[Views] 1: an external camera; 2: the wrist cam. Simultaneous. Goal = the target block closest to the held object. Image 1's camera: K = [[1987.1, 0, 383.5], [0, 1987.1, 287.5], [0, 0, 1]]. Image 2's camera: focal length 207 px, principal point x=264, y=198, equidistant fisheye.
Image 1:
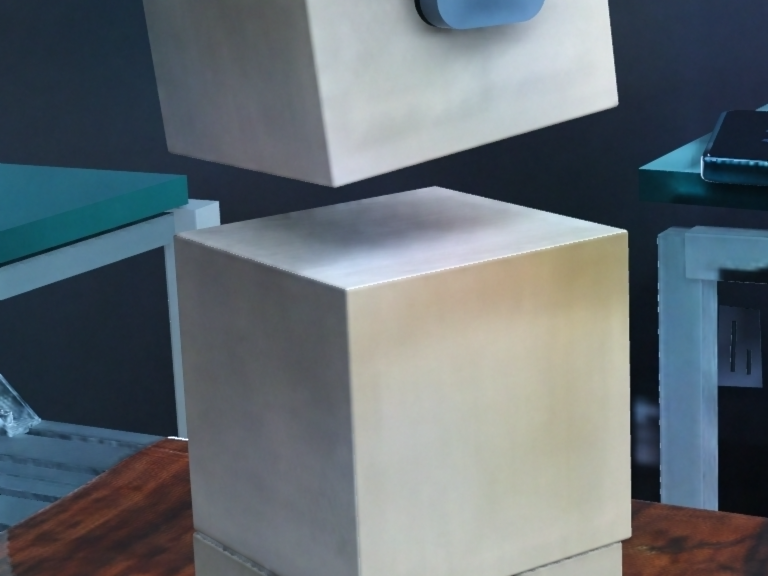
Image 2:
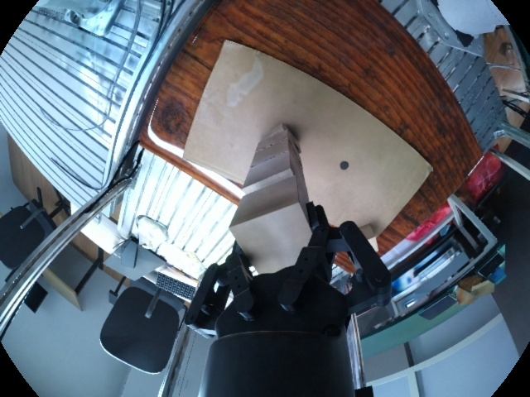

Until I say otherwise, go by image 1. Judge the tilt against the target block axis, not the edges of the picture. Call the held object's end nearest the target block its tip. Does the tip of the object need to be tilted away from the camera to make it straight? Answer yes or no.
no
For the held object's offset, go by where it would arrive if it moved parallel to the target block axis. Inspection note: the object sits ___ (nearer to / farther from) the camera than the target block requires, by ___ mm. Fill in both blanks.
Farther from, 4 mm
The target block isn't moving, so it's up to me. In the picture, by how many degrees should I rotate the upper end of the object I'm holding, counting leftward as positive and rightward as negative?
-6°
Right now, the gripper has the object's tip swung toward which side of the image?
Right
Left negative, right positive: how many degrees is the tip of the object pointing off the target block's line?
6°
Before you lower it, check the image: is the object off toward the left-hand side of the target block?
Yes
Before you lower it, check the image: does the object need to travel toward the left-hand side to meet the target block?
No
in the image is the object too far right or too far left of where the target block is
too far left
